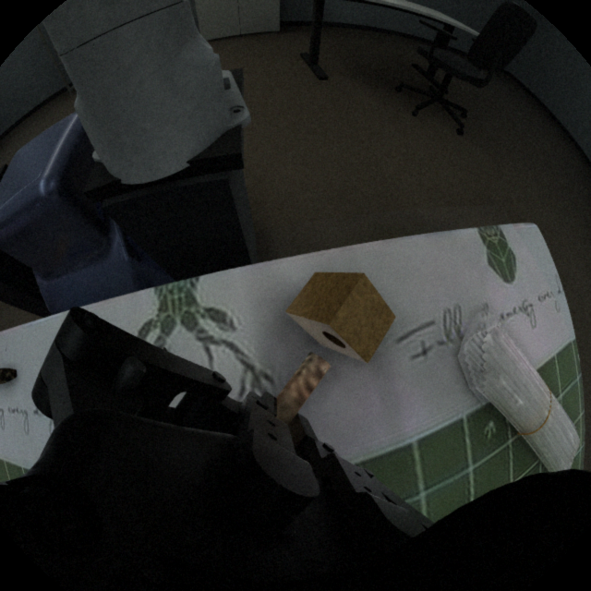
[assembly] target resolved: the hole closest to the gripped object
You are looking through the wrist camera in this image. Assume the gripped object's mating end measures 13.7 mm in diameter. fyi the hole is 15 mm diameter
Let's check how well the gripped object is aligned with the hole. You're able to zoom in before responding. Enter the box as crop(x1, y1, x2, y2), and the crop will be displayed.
crop(240, 320, 370, 450)
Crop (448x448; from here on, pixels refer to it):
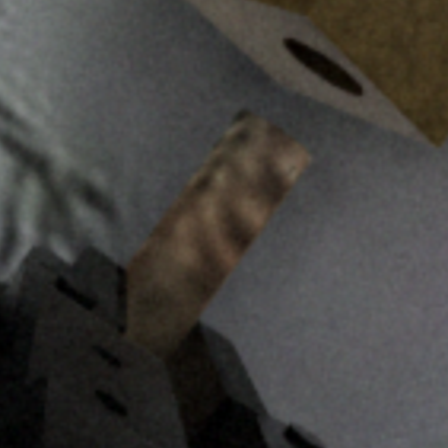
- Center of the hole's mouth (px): x=323, y=67
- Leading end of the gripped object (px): x=277, y=132
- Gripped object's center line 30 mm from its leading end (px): x=162, y=290
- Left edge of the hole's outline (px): x=282, y=39
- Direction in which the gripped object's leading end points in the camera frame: [0.59, -0.77, 0.27]
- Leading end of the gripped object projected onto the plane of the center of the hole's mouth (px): x=320, y=69
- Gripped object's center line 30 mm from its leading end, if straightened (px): x=162, y=289
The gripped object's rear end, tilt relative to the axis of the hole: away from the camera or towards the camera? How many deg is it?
0°
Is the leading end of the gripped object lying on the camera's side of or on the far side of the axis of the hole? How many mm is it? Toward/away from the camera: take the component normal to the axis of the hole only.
Unclear from this view: probably between 2.0 mm to the camera's side and 9.0 mm to the far side. A closer look or another angle would help.
